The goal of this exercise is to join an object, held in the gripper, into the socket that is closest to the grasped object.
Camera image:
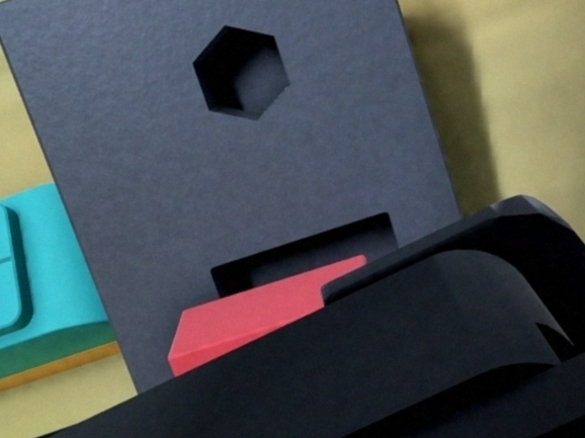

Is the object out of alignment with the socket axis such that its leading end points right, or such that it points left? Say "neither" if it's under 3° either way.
neither

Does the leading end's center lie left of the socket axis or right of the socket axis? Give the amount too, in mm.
Left, 4 mm

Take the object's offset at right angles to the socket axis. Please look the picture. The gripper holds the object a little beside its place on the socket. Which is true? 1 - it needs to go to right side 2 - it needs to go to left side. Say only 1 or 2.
1

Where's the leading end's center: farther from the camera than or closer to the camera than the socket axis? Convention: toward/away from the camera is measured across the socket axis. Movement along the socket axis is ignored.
Farther

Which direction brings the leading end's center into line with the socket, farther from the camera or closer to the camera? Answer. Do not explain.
Closer

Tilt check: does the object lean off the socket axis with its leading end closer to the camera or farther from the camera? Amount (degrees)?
Closer, 4°

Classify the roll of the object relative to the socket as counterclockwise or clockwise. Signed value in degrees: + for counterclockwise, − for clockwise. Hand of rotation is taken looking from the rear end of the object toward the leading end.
0
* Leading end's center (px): [287, 324]
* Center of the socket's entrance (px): [313, 283]
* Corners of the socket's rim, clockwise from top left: [209, 268], [387, 210], [415, 298], [240, 354]
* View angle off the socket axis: 14°
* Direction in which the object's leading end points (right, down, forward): [-0.05, -0.28, 0.96]
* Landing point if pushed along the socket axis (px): [289, 310]
